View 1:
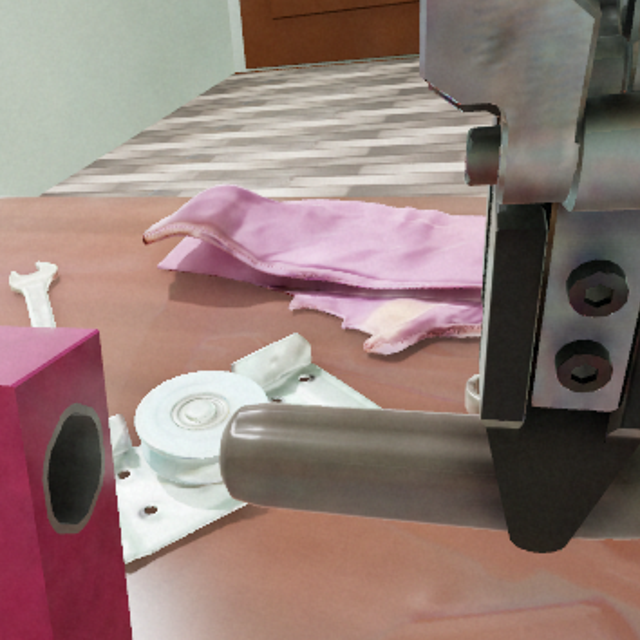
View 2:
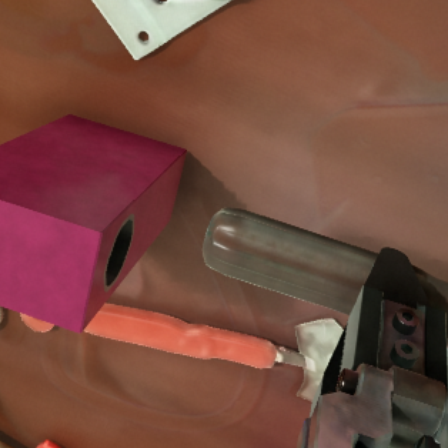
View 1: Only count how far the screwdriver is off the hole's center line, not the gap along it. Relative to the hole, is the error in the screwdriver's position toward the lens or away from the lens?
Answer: Away from the lens
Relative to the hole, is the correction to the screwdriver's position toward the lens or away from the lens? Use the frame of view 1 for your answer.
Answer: Toward the lens
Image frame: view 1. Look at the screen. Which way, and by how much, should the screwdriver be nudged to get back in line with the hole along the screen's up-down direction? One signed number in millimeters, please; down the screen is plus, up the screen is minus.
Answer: +6 mm
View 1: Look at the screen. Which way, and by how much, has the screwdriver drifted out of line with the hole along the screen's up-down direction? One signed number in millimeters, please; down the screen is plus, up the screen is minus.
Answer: -6 mm
